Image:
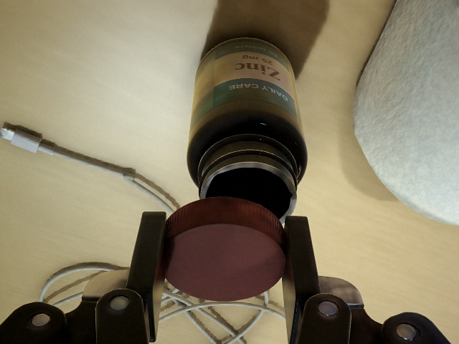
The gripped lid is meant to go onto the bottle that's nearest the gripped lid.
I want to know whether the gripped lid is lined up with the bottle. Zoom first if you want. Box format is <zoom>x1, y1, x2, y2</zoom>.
<zoom>110, 74, 380, 344</zoom>
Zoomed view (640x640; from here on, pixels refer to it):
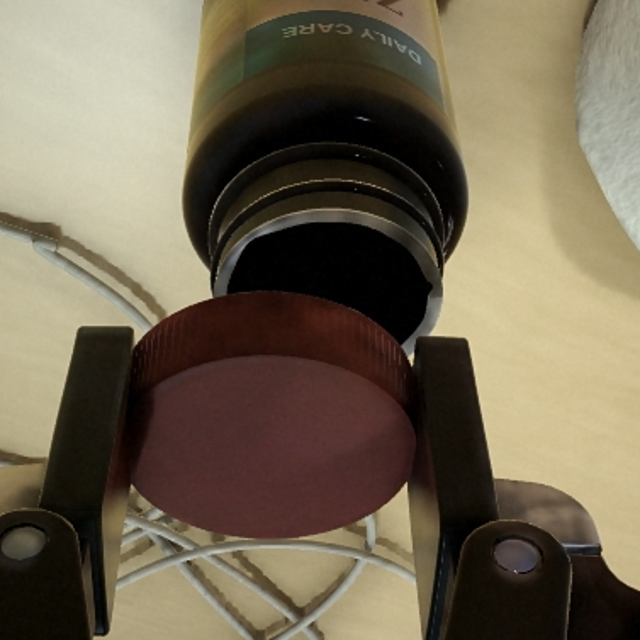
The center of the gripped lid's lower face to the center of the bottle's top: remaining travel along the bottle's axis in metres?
0.0193 m
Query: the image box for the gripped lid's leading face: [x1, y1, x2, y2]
[121, 290, 414, 480]
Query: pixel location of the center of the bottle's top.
[328, 302]
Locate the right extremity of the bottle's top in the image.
[444, 301]
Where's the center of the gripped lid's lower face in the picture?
[268, 392]
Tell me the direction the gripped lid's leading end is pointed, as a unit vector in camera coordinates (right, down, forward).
[0.00, -0.68, 0.73]
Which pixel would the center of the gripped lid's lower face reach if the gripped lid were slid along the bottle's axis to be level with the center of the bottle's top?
[270, 300]
